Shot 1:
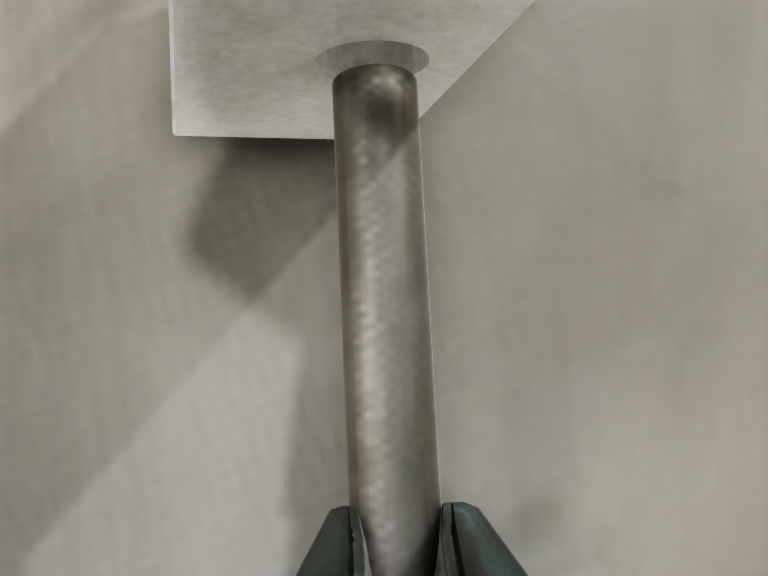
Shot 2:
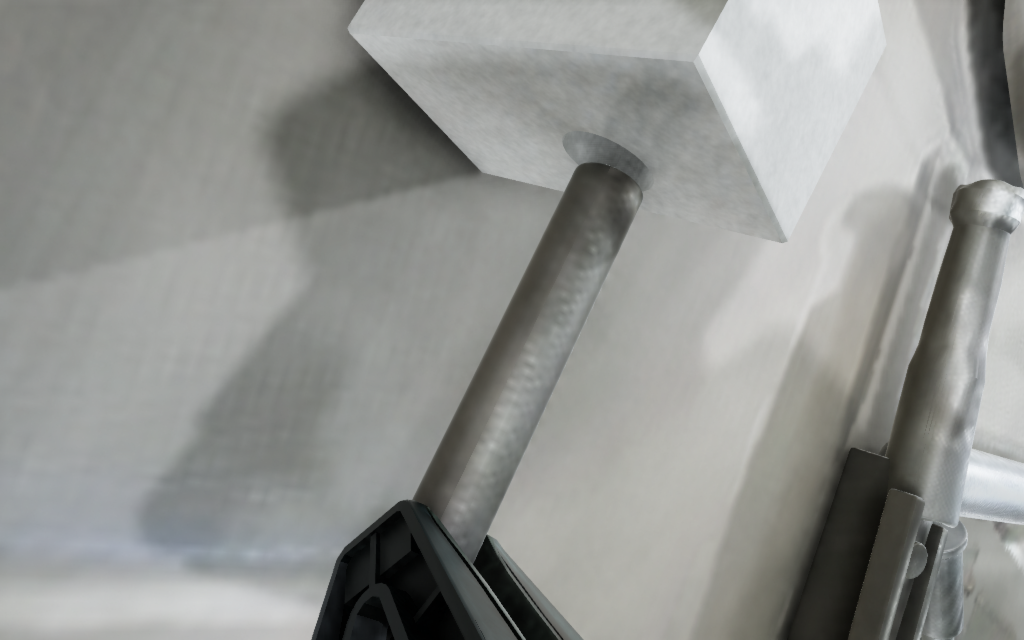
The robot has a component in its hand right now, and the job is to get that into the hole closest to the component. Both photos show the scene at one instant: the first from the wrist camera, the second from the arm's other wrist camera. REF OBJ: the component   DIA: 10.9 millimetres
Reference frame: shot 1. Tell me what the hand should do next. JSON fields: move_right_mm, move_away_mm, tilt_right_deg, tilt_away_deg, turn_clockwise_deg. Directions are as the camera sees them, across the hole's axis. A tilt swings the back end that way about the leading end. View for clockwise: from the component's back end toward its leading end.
{"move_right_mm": -0.3, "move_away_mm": 2.6, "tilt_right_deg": 0, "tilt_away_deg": 5, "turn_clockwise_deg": 0}
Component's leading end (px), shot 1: (374, 78)
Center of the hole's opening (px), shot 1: (371, 62)
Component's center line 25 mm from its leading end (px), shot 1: (383, 269)
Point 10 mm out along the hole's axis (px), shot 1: (374, 137)
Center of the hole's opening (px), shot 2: (607, 162)
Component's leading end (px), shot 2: (610, 181)
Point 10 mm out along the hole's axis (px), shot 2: (576, 218)
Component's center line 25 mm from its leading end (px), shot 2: (538, 330)
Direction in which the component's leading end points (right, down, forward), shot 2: [0.43, -0.88, 0.22]
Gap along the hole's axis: 3 mm
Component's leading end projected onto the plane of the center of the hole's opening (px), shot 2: (620, 163)
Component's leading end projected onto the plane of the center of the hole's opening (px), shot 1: (373, 55)
